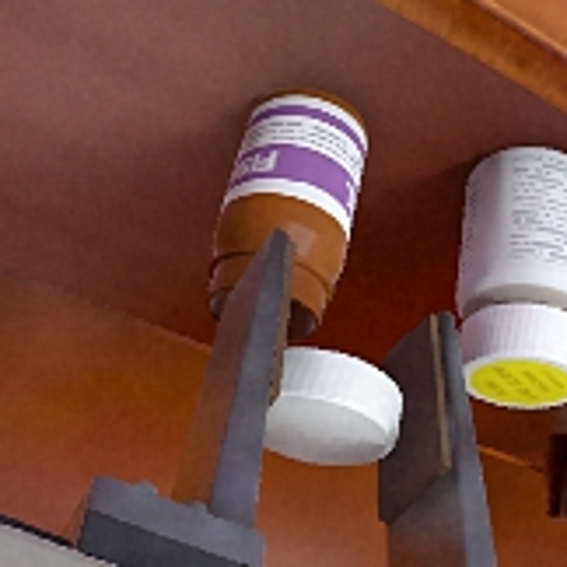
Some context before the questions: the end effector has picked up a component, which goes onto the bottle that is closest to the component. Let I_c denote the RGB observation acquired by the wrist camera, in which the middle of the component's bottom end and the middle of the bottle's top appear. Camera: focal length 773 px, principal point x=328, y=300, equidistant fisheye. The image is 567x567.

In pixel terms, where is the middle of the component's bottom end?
x=322, y=391
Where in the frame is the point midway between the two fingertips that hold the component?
x=339, y=310
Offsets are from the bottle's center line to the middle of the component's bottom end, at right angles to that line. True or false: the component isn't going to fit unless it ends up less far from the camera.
False
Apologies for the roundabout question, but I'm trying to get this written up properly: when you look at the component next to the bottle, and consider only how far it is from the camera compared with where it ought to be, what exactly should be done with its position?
Move it farther from the camera
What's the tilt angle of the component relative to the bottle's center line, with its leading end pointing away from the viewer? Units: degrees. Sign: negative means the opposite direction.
6
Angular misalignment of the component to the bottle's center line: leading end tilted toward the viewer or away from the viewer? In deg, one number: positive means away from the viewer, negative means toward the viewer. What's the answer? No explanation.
6
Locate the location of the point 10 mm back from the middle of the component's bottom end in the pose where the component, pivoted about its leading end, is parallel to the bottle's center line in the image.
x=314, y=431
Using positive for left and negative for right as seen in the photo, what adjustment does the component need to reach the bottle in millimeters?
+18.3 mm
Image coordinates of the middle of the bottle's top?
x=262, y=316
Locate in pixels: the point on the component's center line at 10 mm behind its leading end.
x=314, y=430
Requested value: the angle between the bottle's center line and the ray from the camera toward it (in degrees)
63
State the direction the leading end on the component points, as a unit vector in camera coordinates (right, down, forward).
[0.18, -0.81, 0.56]
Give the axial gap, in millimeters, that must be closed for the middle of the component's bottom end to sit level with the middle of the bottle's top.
25.1 mm
